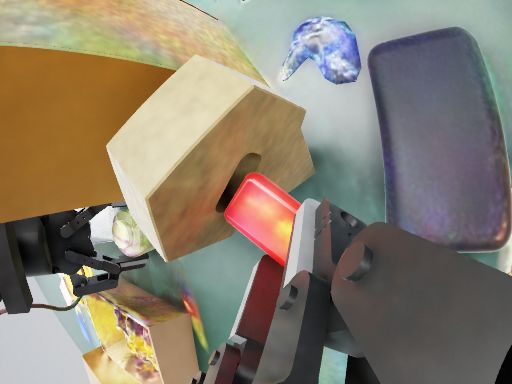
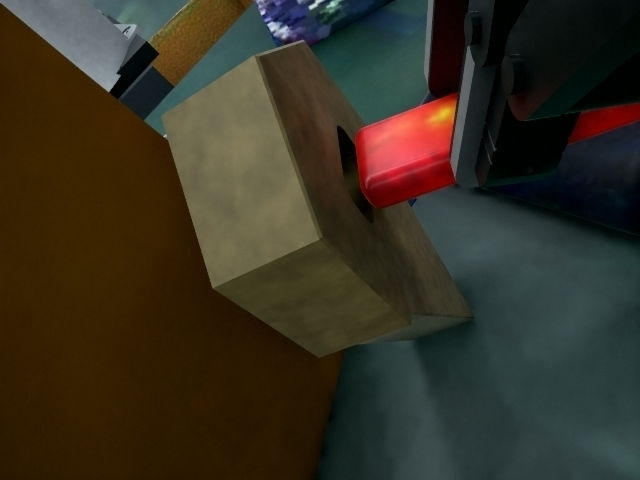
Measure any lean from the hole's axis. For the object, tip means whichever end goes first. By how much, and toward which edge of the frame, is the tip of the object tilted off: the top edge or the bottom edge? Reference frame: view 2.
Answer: 6.3° toward the top edge
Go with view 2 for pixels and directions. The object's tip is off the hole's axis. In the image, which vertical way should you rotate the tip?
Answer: Down
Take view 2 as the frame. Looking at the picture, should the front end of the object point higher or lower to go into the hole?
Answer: lower
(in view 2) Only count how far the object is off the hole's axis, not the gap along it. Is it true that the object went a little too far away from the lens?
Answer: No
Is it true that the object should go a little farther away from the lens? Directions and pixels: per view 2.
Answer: Yes
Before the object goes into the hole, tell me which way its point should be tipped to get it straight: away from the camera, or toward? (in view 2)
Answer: Away
